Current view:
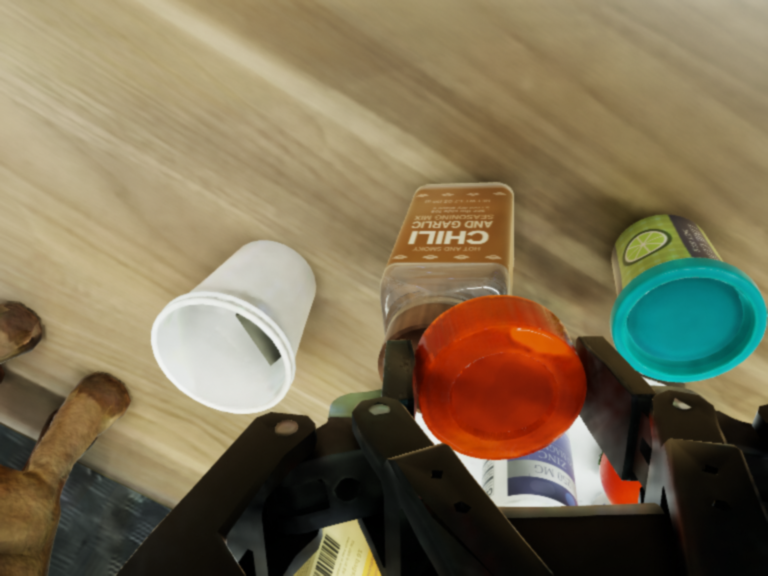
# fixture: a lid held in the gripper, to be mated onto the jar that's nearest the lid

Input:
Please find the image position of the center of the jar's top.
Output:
(436, 372)
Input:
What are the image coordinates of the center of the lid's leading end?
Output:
(492, 364)
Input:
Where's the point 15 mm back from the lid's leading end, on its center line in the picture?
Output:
(502, 397)
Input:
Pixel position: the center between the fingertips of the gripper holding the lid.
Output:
(490, 365)
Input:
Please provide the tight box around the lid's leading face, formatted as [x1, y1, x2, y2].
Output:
[413, 294, 572, 425]
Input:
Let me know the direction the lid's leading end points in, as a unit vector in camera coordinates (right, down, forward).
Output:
[-0.01, -0.45, 0.89]
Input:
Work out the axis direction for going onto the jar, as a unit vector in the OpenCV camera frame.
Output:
[0.19, -0.53, 0.83]
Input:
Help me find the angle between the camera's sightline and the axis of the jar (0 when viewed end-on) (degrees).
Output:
41 degrees
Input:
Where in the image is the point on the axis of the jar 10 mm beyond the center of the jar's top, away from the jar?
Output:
(432, 395)
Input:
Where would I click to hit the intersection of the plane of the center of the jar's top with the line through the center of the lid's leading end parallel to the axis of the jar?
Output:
(493, 345)
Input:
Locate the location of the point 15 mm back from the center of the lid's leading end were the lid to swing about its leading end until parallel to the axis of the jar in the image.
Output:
(490, 400)
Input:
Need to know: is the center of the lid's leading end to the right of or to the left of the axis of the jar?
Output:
right
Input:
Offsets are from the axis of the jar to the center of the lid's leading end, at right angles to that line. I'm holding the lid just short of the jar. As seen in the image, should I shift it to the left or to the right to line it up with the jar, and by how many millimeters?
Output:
To the left, 16 mm
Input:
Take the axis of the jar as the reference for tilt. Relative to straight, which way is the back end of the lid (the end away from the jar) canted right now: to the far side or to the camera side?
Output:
Camera side
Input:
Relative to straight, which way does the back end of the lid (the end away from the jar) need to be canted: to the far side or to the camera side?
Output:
Far side
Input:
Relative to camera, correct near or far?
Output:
Far
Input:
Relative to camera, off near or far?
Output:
Near
